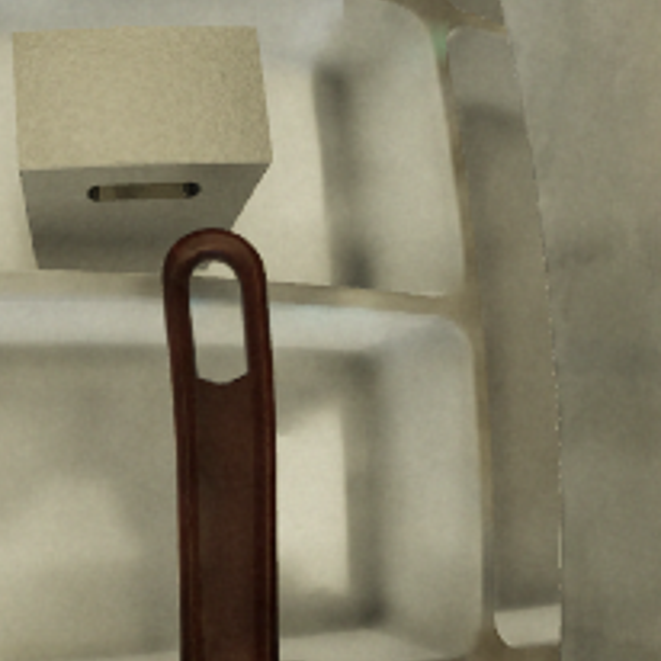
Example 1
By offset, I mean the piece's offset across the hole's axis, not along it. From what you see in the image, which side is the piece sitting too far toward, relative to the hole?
The right
